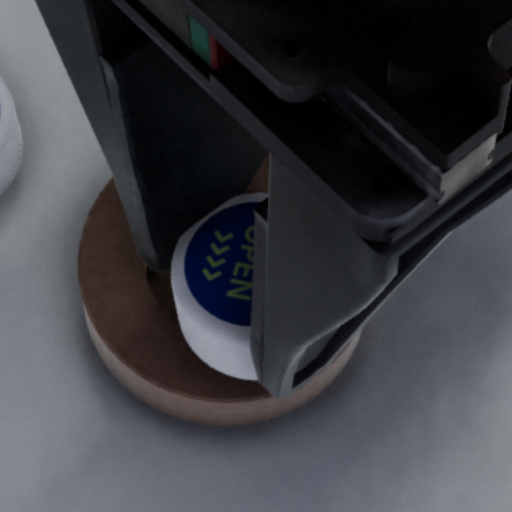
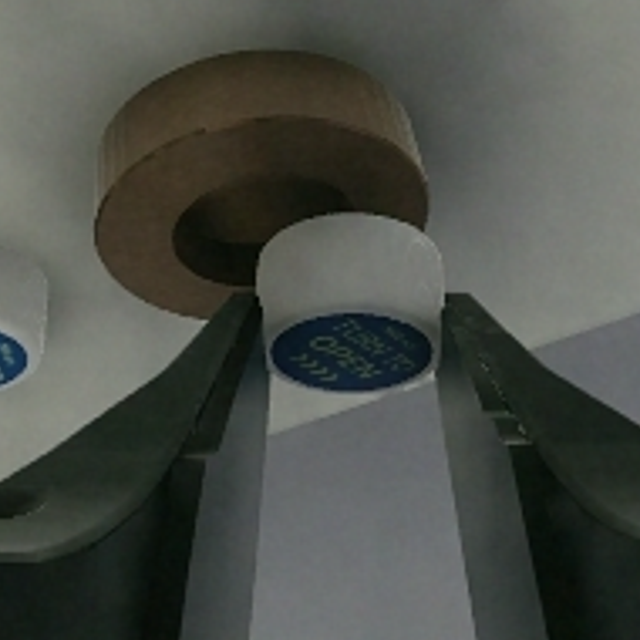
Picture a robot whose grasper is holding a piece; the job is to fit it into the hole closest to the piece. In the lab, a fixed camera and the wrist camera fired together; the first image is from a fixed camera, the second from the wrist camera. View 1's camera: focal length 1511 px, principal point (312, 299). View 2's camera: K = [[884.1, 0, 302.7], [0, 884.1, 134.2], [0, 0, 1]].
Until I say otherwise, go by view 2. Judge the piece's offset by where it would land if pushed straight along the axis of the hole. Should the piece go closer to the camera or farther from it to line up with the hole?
Closer

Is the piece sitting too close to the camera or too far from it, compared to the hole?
Too far

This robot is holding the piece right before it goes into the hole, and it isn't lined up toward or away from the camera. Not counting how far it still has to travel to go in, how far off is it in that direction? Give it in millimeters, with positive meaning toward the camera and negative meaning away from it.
-3.6 mm

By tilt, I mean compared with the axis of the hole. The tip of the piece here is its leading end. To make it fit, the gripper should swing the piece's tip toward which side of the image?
Left

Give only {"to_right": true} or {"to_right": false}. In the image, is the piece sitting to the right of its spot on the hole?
{"to_right": true}

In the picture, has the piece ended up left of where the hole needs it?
No
